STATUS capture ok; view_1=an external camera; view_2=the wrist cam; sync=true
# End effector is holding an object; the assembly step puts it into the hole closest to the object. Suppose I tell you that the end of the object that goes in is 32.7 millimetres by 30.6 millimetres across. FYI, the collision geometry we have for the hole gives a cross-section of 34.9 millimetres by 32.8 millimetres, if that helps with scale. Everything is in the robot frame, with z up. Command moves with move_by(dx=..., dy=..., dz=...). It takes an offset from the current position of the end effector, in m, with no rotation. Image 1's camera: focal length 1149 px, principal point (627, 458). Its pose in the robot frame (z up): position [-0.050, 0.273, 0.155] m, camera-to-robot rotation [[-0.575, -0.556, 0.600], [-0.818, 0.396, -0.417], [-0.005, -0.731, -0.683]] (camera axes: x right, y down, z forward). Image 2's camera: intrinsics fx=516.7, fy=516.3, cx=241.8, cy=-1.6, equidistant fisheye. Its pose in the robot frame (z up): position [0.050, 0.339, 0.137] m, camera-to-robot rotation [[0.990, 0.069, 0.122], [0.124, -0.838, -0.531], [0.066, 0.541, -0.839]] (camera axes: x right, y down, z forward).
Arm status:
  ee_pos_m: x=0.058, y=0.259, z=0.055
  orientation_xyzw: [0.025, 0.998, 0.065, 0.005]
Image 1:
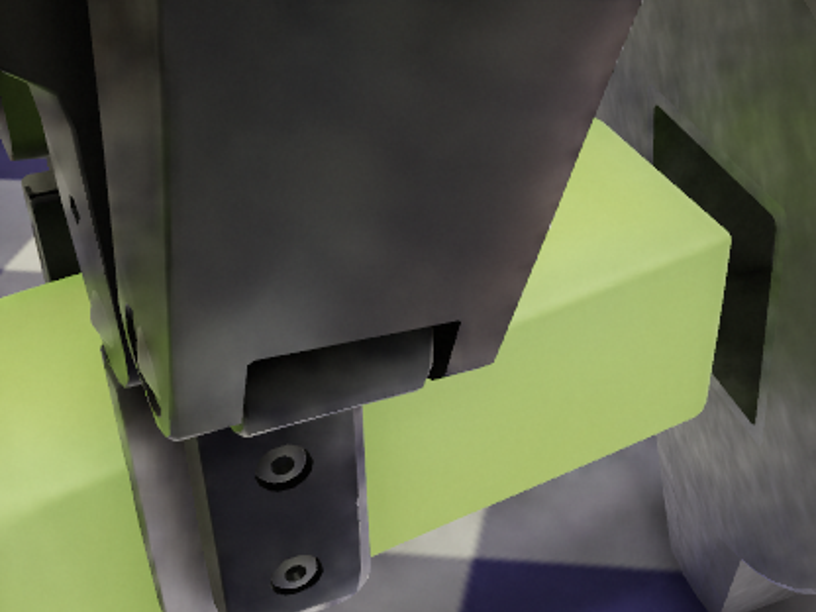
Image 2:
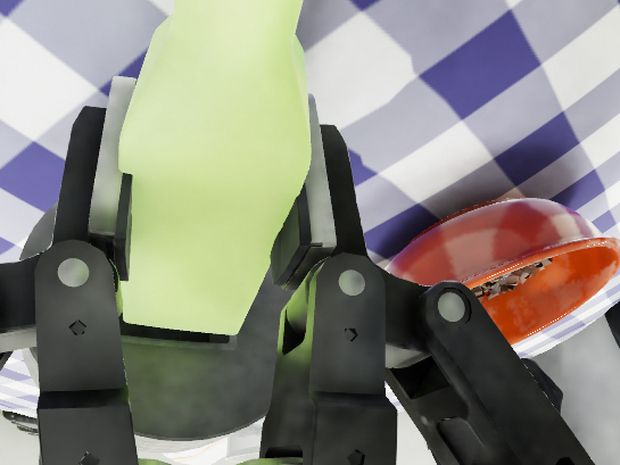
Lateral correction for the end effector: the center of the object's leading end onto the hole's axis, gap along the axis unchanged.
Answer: move_by(dx=-0.002, dy=0.000, dz=-0.001)
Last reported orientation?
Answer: [0.025, 0.998, 0.065, 0.005]
